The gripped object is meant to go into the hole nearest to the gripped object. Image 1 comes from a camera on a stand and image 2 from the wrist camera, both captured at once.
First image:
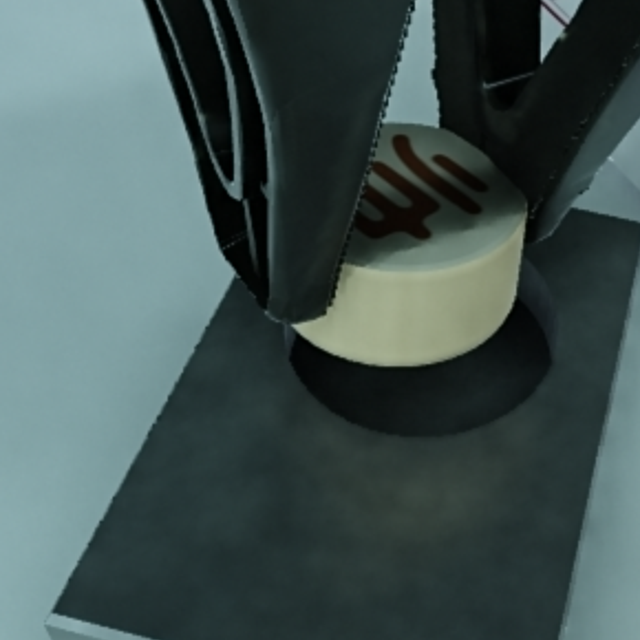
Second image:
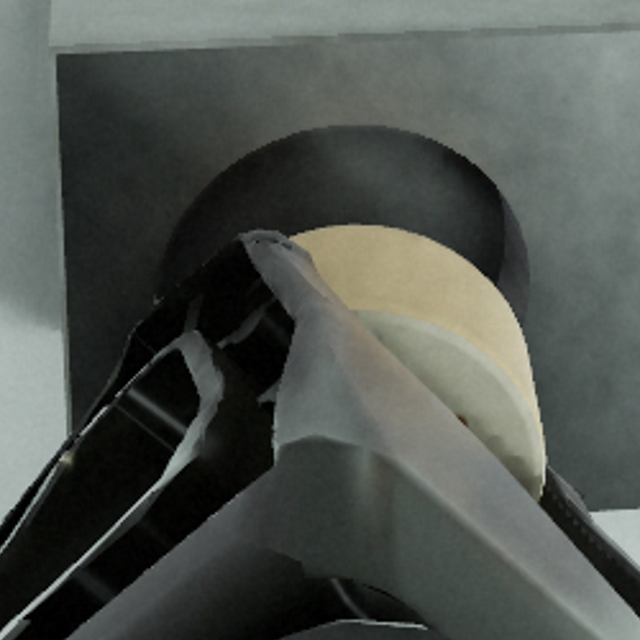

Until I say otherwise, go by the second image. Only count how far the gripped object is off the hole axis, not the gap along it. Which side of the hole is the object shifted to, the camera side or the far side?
The far side, 2.9 mm.
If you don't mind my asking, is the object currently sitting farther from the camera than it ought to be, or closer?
farther
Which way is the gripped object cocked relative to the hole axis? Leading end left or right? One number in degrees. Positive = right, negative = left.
9
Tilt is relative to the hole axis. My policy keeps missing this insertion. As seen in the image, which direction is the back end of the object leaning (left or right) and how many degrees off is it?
Left, 9 degrees
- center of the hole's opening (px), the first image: [423, 319]
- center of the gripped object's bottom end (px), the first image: [396, 285]
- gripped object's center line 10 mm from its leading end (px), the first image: [400, 209]
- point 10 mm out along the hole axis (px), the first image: [424, 258]
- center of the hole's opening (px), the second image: [344, 298]
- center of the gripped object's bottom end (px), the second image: [359, 367]
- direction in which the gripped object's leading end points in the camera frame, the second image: [0.07, -0.33, 0.94]
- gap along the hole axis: 5.1 mm
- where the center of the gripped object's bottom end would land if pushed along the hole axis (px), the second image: [348, 330]
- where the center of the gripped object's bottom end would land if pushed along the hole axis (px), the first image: [396, 316]
